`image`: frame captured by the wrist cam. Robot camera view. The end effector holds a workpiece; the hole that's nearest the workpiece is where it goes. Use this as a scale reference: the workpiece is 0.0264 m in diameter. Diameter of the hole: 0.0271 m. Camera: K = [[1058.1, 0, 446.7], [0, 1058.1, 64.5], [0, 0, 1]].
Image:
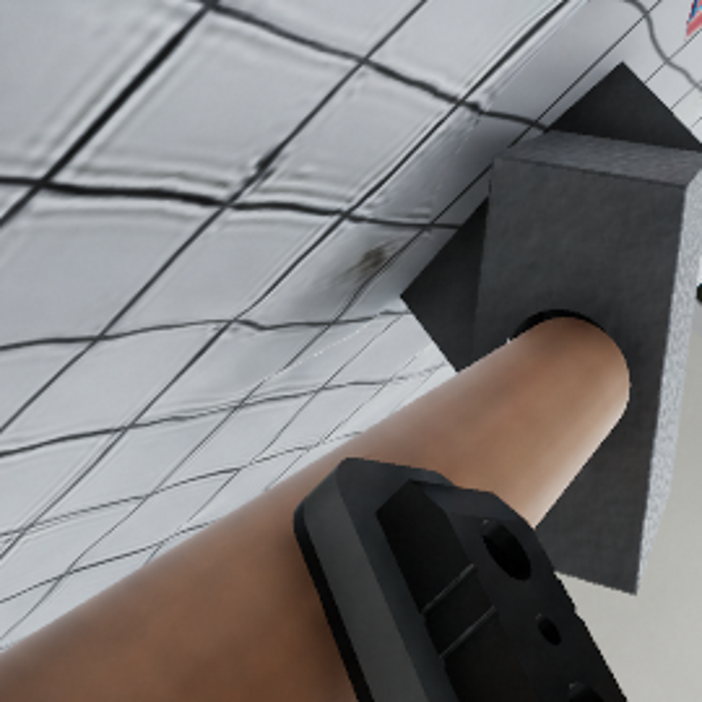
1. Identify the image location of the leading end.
[569, 378]
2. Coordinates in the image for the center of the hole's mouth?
[562, 370]
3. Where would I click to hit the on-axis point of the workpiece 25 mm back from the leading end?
[539, 405]
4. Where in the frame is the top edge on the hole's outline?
[562, 309]
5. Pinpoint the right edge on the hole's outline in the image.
[623, 377]
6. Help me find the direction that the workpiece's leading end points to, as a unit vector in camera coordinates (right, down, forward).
[0.34, 0.07, 0.94]
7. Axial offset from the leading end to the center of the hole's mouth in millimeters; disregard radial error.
4.9 mm
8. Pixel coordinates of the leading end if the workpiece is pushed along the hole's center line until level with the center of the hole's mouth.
[574, 371]
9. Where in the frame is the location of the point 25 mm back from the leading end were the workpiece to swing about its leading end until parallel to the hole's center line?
[540, 419]
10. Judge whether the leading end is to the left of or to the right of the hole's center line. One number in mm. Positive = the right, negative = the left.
2.7
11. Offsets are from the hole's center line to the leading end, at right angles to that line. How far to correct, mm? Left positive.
2.7 mm
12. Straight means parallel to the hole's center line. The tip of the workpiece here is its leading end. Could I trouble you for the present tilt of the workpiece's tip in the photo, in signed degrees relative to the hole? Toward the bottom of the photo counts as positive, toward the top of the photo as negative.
+6°
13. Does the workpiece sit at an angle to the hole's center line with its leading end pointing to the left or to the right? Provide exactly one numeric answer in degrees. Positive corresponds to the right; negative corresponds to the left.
1
